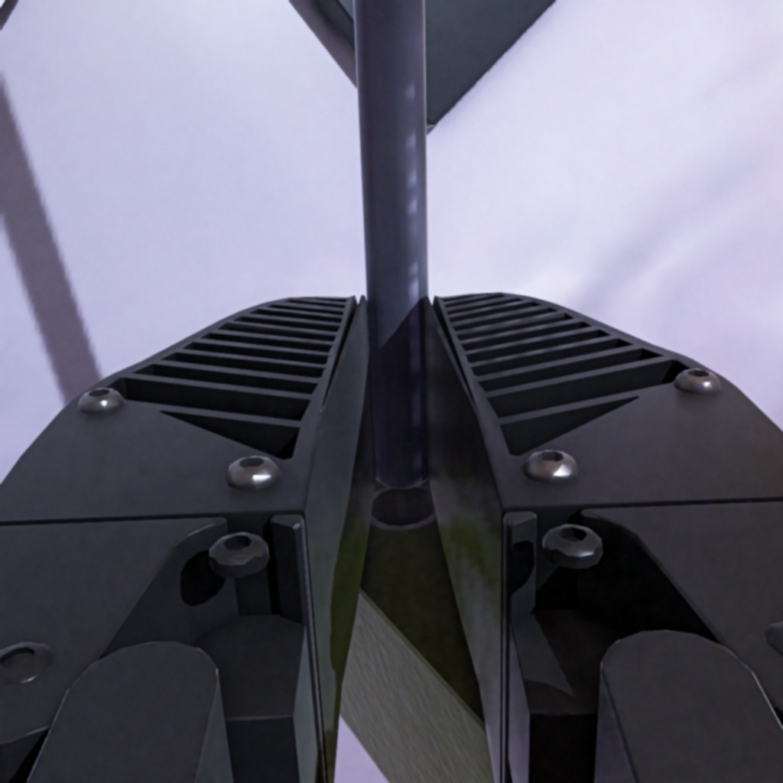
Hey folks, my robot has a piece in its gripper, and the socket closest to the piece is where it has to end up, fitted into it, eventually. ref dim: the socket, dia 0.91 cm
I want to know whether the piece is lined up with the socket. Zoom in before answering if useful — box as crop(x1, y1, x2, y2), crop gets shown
crop(210, 240, 570, 600)
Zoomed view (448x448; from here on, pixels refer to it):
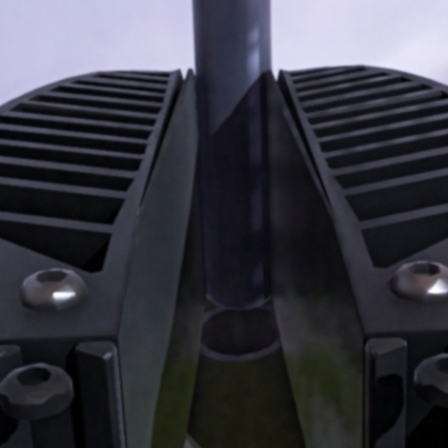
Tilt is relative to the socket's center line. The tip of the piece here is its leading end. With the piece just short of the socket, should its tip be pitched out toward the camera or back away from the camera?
Back away from the camera
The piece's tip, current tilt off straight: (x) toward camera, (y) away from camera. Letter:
x
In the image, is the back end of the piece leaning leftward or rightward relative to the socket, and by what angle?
Rightward, 5°
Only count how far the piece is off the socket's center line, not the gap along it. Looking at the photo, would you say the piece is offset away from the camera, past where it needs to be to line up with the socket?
Yes
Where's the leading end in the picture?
(240, 295)
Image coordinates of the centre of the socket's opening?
(240, 330)
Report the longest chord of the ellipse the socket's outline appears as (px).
83 px
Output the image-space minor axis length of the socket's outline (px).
48 px
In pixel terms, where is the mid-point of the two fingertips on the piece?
(234, 174)
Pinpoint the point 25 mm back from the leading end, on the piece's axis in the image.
(233, 85)
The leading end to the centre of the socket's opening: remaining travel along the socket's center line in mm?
2 mm
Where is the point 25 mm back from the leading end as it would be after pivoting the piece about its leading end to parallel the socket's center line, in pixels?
(215, 91)
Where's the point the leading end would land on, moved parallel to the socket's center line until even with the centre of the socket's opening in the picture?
(241, 307)
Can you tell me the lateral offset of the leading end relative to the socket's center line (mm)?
4 mm
